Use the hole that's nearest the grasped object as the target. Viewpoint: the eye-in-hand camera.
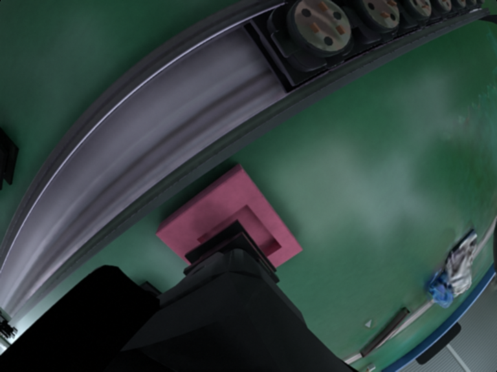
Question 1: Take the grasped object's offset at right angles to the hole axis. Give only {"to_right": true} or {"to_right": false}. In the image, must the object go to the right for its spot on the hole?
{"to_right": true}
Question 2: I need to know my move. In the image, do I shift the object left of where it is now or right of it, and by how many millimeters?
Right of it, 8.4 mm
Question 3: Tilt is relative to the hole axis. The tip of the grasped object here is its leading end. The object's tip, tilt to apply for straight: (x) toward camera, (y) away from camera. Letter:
x
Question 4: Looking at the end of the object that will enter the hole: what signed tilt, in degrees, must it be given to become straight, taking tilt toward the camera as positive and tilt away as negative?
11°
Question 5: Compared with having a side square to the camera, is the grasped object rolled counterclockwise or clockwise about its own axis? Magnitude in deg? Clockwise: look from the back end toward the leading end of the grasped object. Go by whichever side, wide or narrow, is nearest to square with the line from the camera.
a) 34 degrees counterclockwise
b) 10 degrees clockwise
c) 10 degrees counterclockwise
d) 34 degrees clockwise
a
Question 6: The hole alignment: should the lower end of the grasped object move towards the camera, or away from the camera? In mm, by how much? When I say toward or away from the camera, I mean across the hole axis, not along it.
Towards, 0.7 mm
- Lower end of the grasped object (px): (231, 262)
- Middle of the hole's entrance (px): (241, 244)
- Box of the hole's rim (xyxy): [196, 204, 282, 276]
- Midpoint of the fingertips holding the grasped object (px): (231, 282)
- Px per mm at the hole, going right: 1.4
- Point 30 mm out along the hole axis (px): (247, 272)
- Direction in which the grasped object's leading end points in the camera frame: [-0.10, -0.15, 0.98]
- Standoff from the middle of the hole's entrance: 17.4 mm
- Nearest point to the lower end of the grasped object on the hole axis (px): (244, 259)
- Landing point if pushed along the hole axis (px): (229, 246)
